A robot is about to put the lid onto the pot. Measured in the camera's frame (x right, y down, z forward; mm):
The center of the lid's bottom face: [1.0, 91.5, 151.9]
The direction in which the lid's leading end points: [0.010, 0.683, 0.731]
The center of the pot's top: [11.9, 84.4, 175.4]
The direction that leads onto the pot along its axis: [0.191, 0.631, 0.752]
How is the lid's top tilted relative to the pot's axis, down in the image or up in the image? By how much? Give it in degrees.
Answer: 3 degrees up

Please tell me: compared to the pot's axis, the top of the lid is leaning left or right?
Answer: right

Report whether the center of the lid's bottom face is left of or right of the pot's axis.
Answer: left

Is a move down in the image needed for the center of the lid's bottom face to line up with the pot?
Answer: no
